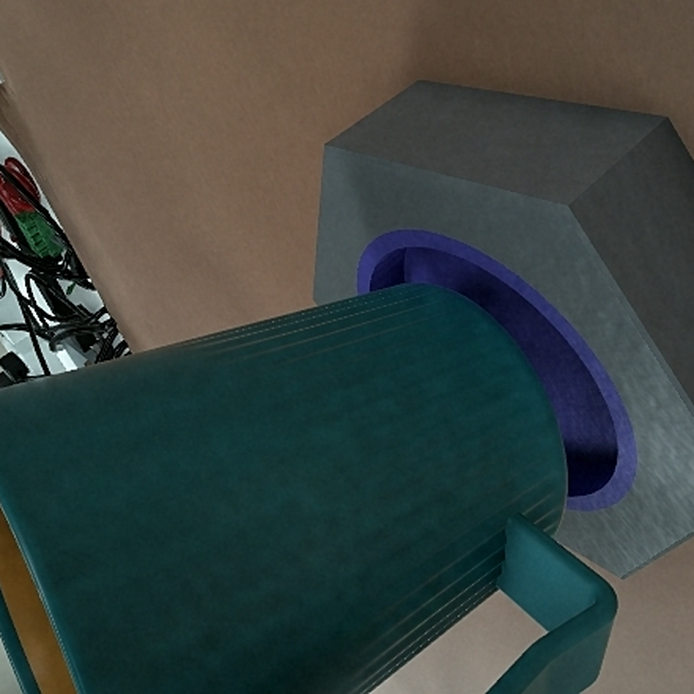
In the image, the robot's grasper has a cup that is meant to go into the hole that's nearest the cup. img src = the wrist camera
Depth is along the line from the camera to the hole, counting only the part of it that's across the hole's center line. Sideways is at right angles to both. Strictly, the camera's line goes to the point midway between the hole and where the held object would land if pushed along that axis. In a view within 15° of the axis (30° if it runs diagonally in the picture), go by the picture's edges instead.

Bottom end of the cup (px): (454, 423)
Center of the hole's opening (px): (481, 377)
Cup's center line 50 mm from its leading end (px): (269, 515)
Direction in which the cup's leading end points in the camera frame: [0.77, -0.28, 0.56]
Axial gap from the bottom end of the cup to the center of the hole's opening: 14 mm
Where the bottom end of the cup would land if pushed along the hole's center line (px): (491, 386)
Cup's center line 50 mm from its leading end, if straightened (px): (296, 580)

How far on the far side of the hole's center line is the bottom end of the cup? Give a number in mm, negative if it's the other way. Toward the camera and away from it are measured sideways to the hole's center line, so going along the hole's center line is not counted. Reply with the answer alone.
-1

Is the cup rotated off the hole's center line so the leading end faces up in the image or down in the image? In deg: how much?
Down, 15°

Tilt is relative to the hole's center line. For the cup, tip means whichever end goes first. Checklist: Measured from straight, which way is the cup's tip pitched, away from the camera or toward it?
The tip is pitched 13° away from the camera.
